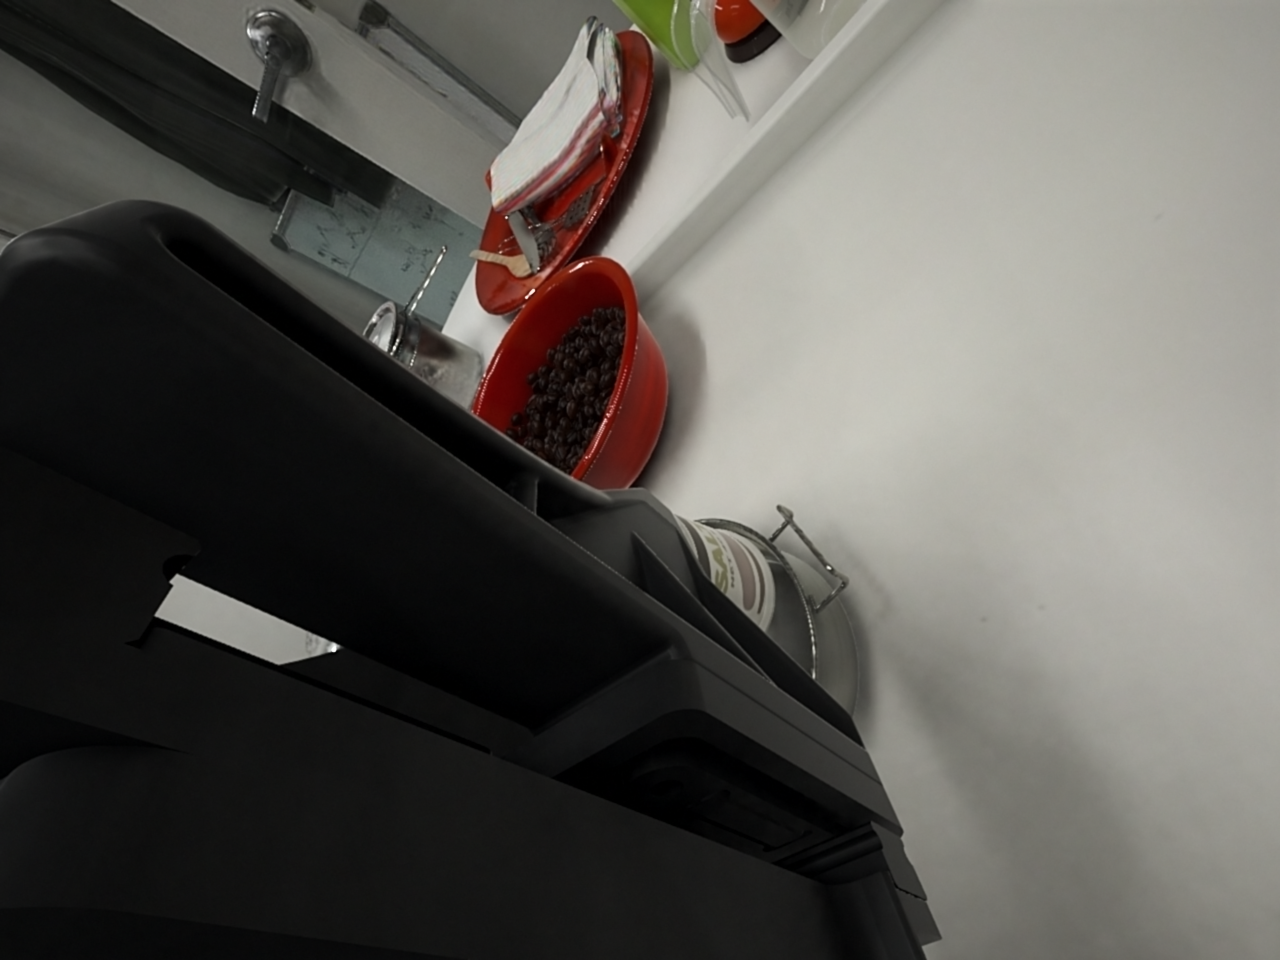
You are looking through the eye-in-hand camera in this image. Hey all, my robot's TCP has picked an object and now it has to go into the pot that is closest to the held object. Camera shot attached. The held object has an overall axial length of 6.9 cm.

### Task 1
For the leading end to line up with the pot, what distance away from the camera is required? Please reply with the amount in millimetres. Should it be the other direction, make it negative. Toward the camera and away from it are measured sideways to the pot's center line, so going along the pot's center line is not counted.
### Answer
12.3

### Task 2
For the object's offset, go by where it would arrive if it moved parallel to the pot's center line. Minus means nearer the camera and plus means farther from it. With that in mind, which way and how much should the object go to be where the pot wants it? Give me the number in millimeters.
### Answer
+12.3 mm

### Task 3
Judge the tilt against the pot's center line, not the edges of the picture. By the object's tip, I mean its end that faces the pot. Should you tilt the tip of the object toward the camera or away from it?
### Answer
toward
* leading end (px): (711, 596)
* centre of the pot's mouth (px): (689, 655)
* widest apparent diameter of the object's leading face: 137 px
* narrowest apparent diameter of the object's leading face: 121 px
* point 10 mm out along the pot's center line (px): (669, 652)
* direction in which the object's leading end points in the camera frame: [0.55, 0.29, 0.79]
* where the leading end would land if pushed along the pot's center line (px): (725, 599)
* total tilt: 15°
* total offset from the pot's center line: 24.0 mm
